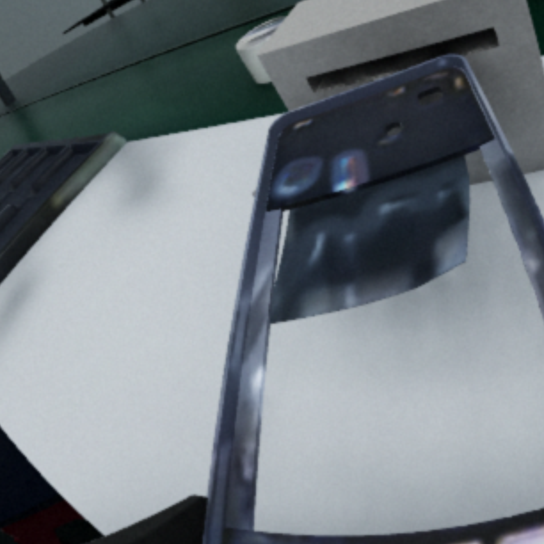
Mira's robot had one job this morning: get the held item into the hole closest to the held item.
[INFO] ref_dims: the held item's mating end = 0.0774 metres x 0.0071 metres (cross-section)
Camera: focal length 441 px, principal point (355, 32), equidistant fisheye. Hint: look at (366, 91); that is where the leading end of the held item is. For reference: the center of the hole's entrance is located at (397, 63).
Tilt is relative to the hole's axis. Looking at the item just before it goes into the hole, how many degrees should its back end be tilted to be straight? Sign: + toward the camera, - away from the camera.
-6°
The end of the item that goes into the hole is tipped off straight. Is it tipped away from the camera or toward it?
away
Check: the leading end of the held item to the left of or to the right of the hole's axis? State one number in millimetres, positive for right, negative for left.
-8
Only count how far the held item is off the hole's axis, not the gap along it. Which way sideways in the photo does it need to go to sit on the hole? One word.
right
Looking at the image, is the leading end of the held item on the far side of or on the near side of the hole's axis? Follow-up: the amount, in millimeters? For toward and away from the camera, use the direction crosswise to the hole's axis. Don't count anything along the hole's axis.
far side, 9 mm
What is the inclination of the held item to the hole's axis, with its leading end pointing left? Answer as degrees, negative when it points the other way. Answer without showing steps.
14
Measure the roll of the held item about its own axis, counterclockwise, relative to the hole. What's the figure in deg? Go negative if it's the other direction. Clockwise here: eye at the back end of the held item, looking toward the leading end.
-1
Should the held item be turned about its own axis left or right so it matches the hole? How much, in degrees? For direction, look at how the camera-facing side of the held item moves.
left, 1°
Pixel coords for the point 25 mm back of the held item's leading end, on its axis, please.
(370, 132)
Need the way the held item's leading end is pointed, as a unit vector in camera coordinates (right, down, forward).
[-0.03, -0.43, 0.90]
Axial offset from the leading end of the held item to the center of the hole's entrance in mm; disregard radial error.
11 mm
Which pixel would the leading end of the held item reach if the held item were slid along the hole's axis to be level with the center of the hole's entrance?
(371, 76)
